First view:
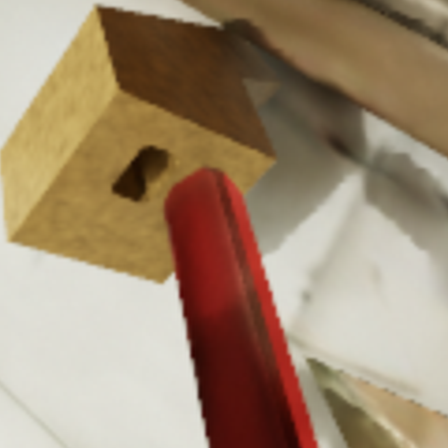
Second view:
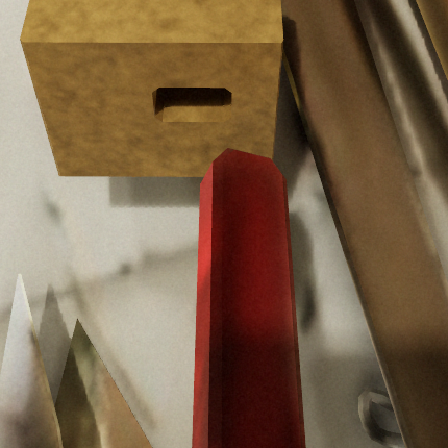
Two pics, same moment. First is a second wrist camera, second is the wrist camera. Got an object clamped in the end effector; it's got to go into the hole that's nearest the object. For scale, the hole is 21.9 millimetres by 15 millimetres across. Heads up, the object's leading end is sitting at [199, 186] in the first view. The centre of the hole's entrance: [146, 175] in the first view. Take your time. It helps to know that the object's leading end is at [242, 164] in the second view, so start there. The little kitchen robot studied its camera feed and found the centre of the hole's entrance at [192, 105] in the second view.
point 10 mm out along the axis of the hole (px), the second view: [191, 133]
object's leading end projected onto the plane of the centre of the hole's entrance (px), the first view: [186, 150]
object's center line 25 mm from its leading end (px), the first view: [213, 247]

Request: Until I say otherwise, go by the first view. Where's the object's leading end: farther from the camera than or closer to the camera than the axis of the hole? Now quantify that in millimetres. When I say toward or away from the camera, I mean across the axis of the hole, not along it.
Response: 5.2 mm closer

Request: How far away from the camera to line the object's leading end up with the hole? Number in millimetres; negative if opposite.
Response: 5.2
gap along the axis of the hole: 16.1 mm

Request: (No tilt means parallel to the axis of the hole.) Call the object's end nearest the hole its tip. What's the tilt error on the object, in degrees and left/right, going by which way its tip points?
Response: 4.0° right
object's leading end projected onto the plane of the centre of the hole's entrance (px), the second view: [242, 118]
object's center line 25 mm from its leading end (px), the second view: [243, 241]

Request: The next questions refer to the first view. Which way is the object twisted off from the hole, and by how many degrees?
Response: Clockwise, 20.1°

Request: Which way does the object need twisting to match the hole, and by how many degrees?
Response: Counterclockwise, 20.1°
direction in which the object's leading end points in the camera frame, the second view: [0.00, -0.69, 0.72]
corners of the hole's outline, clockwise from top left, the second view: [151, 87], [232, 87], [231, 121], [155, 121]
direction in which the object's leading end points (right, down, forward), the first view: [-0.17, -0.69, 0.70]
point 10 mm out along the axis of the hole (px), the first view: [152, 197]

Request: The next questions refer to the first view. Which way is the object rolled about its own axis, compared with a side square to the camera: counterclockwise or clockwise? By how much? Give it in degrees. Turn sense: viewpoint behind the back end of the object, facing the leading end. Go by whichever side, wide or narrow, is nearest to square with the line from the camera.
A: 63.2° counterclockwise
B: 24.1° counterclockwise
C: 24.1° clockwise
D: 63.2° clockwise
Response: B

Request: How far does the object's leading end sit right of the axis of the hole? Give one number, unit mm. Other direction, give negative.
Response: 14.2
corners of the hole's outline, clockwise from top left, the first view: [145, 142], [185, 158], [147, 205], [107, 191]

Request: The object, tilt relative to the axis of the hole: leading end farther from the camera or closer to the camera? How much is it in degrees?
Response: 3.6° farther

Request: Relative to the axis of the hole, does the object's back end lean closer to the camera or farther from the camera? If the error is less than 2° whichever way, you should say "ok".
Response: closer

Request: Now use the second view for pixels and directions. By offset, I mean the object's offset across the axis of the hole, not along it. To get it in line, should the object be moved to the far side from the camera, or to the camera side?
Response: To the camera side, 5.6 mm.
